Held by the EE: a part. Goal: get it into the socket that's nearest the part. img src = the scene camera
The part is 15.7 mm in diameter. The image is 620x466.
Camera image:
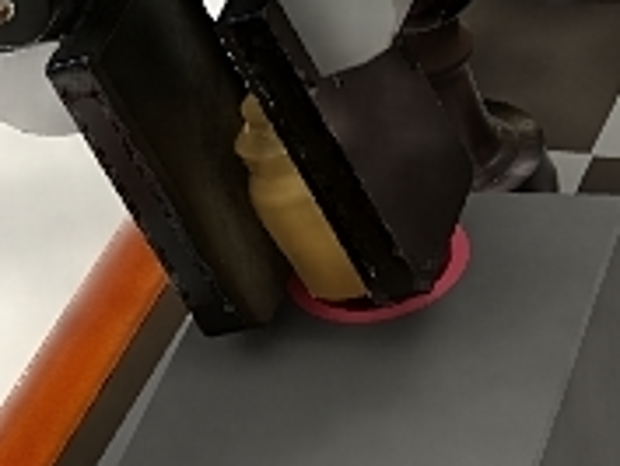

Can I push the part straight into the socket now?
No. Tilt the part's rear end 13.3° right and 5.6° toward the camera, pivoting on its lower end. Shift the part 1 mm right and 2 mm away from the camera. Then slide it straight in.
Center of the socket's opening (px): [377, 261]
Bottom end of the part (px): [366, 260]
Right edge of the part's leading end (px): [425, 232]
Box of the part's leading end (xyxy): [307, 218, 426, 304]
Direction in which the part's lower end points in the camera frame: [0.37, 0.74, 0.55]
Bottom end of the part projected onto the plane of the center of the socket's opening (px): [370, 274]
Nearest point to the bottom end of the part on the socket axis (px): [373, 247]
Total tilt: 14.4°
